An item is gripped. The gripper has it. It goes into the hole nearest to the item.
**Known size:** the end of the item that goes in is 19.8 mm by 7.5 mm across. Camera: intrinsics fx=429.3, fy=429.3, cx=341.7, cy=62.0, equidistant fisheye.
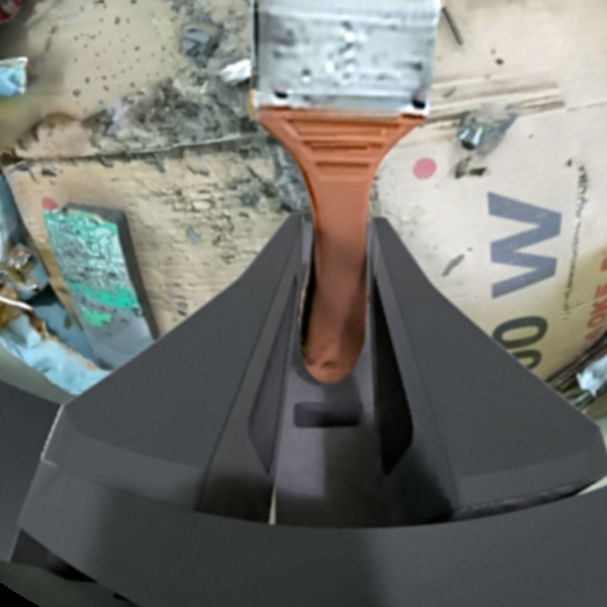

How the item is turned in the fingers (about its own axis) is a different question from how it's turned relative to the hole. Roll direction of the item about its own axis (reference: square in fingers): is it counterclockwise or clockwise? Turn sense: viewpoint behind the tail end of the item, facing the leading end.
counterclockwise
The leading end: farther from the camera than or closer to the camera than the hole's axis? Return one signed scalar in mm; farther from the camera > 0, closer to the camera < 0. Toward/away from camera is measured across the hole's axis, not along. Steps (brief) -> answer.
Leading end at x=329, y=376, hole at x=329, y=414
Gap along the axis ≈ 5.6 mm
Pushed straight in, it lands at x=329, y=385
Its miss has a component of 29.1 px farther from the camera
Scale that way ≈ 2.34 px/mm
Offset = 29.1 / 2.34 = 12.4 mm
Answer: 12.4
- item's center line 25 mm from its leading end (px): x=331, y=332
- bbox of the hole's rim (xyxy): [292, 400, 365, 428]
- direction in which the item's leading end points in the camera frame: [-0.04, 0.97, 0.24]
